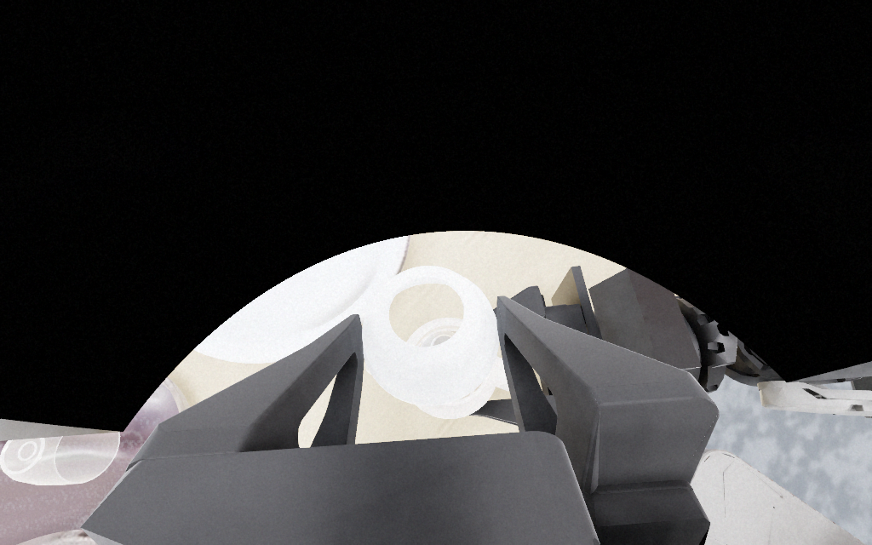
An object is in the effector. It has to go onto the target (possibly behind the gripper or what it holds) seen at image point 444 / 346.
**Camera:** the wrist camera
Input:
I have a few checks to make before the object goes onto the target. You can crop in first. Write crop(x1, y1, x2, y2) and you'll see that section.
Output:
crop(320, 240, 500, 420)
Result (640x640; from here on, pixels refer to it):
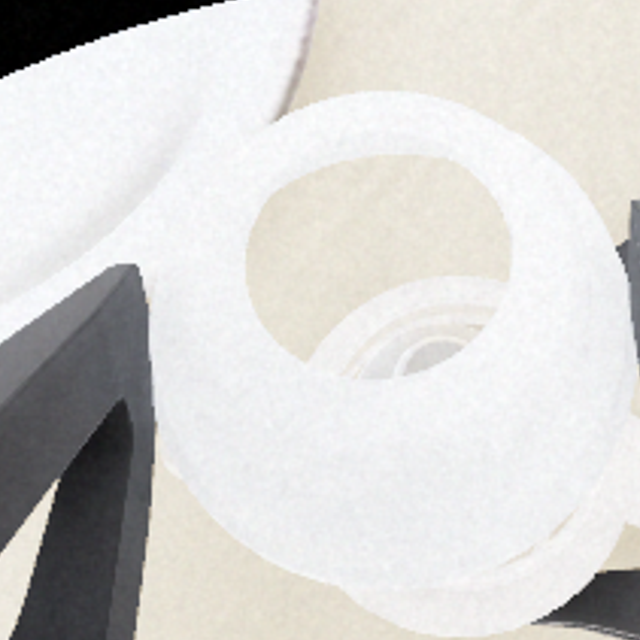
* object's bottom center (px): (393, 342)
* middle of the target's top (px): (443, 378)
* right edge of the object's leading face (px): (635, 338)
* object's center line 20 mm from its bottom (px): (380, 265)
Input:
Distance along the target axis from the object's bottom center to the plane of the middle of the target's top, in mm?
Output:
Hard to tell when looking along the axis: probably 13 to 30 mm. A side view would help.
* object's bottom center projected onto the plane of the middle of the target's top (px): (397, 374)
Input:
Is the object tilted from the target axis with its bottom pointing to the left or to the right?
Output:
right
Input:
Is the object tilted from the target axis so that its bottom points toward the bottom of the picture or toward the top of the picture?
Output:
down
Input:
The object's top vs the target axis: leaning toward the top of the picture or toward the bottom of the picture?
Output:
up
